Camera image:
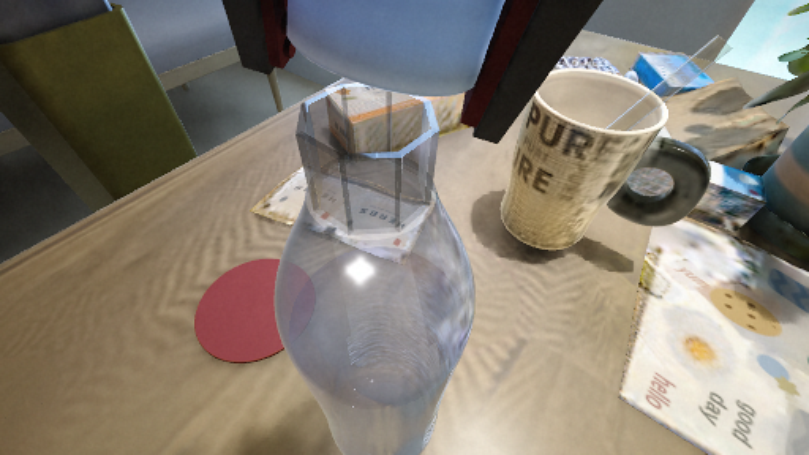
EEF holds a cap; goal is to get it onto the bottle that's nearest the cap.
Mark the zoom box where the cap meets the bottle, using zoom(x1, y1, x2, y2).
zoom(260, 0, 620, 360)
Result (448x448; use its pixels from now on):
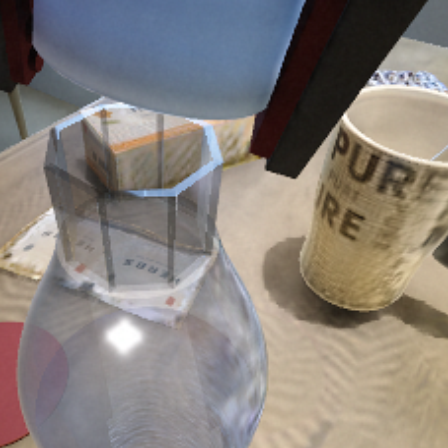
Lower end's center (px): (155,71)
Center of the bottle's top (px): (133,144)
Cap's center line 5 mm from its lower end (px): (163,31)
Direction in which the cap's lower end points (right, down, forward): [-0.24, 0.72, 0.65]
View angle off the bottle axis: 59.0°
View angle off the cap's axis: 73.7°
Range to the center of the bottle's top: 6.7 cm
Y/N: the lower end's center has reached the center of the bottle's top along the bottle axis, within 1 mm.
No
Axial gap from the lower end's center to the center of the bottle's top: 9.0 mm
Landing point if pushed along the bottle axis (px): (156,132)
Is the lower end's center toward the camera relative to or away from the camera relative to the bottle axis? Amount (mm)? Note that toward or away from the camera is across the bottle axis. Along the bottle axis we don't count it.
3.5 mm away
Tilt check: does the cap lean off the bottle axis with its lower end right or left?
Left
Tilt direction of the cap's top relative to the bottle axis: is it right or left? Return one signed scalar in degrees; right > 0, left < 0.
12.6
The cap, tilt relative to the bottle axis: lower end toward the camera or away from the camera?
Toward
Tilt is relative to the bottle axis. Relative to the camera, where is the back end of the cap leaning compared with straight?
Away from the camera
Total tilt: 13.8°
